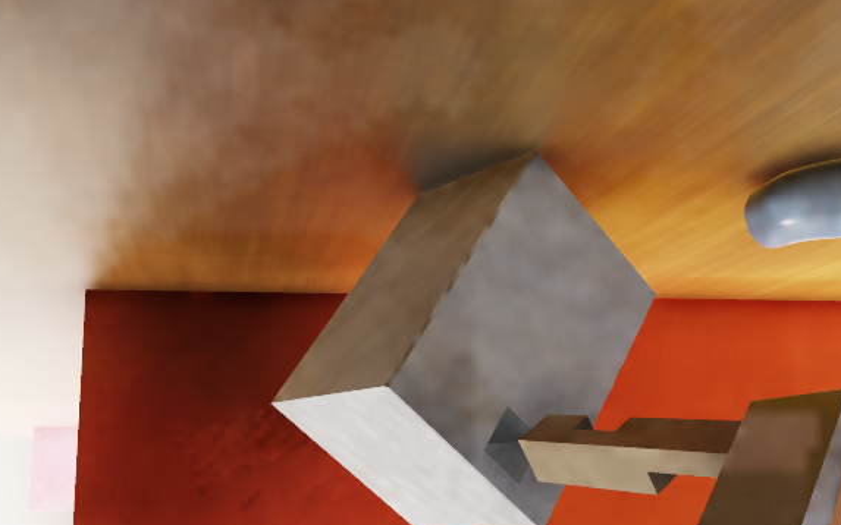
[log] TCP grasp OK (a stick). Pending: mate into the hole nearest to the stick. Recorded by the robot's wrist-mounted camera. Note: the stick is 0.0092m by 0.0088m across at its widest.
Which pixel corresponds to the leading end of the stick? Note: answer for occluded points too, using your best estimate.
(543, 447)

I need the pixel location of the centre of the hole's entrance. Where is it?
(513, 445)

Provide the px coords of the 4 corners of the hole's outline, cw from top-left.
(507, 405), (542, 440), (519, 484), (483, 450)

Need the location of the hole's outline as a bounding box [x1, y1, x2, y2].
[483, 405, 542, 484]

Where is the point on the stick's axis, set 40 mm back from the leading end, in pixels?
(706, 459)

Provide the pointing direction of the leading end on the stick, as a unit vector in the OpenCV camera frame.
[-0.62, 0.08, 0.78]

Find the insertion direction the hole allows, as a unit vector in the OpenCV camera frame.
[-0.67, 0.16, 0.73]

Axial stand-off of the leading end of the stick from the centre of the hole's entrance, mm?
8.7 mm

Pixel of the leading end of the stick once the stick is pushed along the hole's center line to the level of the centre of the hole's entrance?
(512, 449)

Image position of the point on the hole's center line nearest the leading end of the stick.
(543, 443)

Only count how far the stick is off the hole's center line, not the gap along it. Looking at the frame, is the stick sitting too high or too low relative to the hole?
Too low

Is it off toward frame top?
No

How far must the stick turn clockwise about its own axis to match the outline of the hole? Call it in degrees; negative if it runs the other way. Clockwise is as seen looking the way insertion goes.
-19.6

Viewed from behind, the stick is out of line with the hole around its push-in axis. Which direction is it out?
Clockwise

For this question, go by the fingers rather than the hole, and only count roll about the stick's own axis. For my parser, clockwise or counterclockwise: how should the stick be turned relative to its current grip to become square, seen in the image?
counterclockwise

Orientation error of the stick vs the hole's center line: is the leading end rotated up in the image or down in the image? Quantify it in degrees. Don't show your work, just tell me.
Up, 4.7 degrees

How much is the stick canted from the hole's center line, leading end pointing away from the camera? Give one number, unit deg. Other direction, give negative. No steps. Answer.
3.4

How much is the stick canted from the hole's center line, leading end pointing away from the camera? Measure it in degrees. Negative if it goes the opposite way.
3.4
